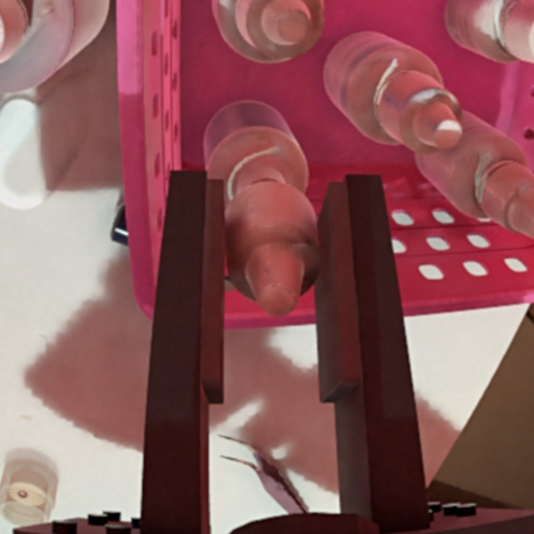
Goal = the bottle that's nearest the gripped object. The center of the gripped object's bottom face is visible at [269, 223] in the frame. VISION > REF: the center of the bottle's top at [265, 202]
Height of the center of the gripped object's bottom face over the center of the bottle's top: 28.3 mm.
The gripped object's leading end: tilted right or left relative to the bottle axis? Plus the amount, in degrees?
4.6 degrees right
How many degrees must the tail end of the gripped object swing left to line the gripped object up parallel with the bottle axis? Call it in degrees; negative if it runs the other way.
-4.6
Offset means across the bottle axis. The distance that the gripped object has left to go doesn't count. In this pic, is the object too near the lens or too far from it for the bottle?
Too near
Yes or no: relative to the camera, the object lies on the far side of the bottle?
No
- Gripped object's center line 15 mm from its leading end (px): [273, 259]
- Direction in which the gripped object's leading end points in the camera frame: [-0.10, -0.41, 0.91]
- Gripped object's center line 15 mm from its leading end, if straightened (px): [279, 258]
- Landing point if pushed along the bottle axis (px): [254, 174]
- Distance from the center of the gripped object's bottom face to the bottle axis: 8.4 mm
